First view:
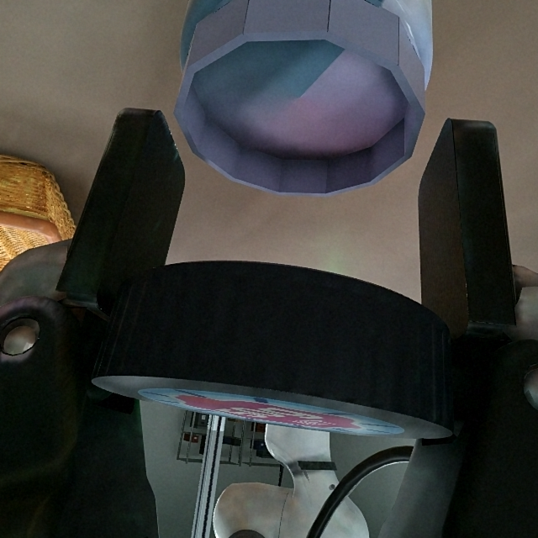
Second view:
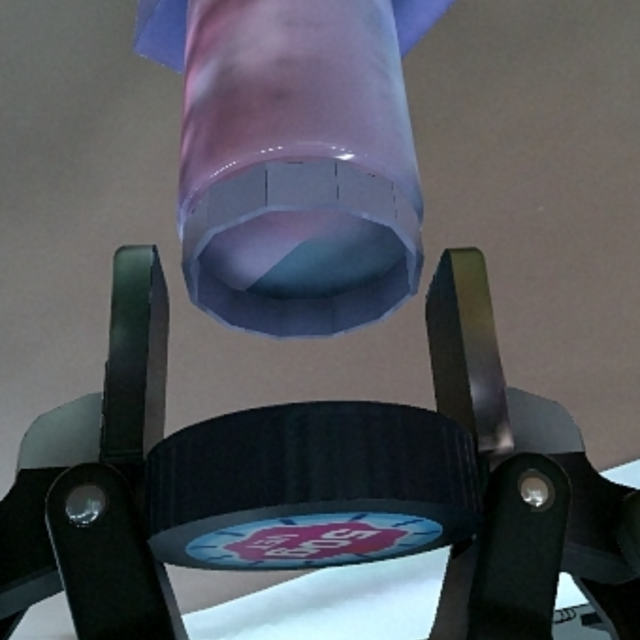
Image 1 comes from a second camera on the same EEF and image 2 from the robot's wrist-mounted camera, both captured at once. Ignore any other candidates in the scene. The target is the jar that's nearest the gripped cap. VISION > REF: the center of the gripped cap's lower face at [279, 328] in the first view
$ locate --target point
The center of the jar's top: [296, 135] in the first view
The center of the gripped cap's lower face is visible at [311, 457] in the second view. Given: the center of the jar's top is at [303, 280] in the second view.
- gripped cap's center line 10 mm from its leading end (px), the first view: [270, 390]
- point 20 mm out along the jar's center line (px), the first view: [285, 231]
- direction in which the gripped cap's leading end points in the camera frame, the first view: [0.14, -0.90, 0.40]
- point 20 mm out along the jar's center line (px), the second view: [308, 375]
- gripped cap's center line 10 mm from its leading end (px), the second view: [315, 519]
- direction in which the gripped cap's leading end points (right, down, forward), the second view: [-0.08, -0.89, 0.45]
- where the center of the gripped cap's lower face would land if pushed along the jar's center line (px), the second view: [301, 272]
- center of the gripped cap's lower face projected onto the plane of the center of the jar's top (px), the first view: [298, 144]

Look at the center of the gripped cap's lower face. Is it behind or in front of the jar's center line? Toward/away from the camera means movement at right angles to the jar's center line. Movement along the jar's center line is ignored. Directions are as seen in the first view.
behind

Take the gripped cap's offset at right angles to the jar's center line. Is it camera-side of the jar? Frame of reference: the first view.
No.

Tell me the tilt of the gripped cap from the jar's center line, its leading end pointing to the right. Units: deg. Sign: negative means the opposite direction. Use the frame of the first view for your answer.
1

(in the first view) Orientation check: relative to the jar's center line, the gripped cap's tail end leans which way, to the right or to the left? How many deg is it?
1° left

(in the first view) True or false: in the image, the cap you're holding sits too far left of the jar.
False

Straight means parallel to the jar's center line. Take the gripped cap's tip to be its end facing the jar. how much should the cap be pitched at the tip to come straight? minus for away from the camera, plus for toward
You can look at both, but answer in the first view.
+4°
